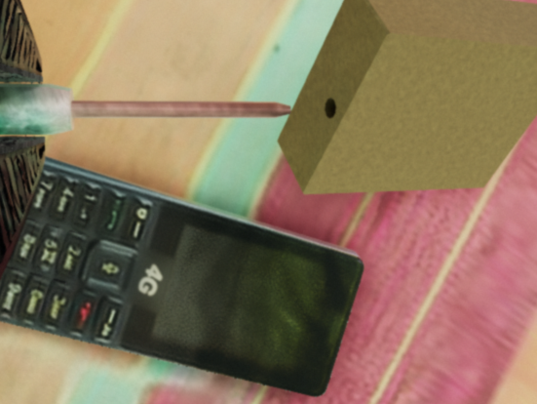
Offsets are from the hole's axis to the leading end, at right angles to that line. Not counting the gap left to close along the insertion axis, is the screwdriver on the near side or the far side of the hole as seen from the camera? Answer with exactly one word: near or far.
far

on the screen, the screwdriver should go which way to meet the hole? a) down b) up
b

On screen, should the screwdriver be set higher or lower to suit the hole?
higher

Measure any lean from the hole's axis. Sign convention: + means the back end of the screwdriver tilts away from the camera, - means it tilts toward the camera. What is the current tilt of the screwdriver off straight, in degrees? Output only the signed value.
+22

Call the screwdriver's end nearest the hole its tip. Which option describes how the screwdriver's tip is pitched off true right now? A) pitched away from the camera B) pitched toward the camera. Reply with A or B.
B
